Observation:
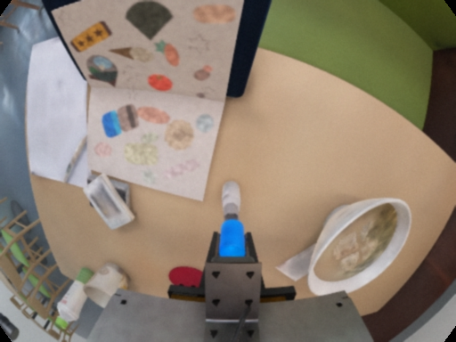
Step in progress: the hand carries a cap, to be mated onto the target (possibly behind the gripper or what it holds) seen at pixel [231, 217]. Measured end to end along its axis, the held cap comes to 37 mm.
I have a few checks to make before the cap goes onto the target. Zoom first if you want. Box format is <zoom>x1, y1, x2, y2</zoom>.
<zoom>190, 170, 290, 270</zoom>
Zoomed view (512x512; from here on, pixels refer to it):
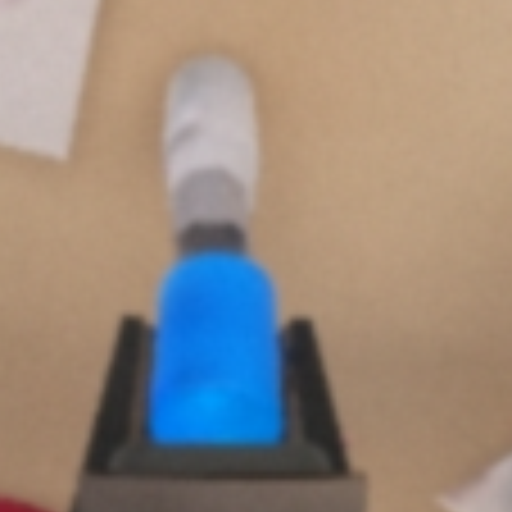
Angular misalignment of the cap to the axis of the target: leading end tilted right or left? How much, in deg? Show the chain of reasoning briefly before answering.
Leading end at [217, 297]
30 mm back along its center line: [216, 402]
If it were straight, that would be at [219, 397]
The difference has a component of 3.1 px left
At about 5.5 px/mm, that's 3.1 / 5.5 = 0.6 mm
Its tail end leans asin(0.6 / 30) = 1° that way, so its leading end points right
=> Right, 1 degree
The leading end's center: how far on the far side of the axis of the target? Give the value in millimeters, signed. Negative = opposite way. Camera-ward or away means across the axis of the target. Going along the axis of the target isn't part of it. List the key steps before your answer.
Leading end at [217, 297], target at [212, 244]
Gap along the axis ≈ 24.5 mm
Pushed straight on, it lands at [215, 232]
Its miss has a component of 11.9 px to the near side
Scale that way ≈ 3.61 px/mm
Offset = 11.9 / 3.61 = 3.3 mm
=> -3.3
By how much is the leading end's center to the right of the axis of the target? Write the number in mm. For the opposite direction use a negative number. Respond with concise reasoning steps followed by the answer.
Leading end at [217, 297], target at [212, 244]
Gap along the axis ≈ 24.5 mm
Pushed straight on, it lands at [215, 232]
Its miss has a component of 3.2 px right
Scale that way ≈ 4.36 px/mm
Offset = 3.2 / 4.36 = 0.7 mm
=> +0.7
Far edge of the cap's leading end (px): [217, 340]
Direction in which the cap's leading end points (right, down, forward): [0.02, -0.39, 0.92]
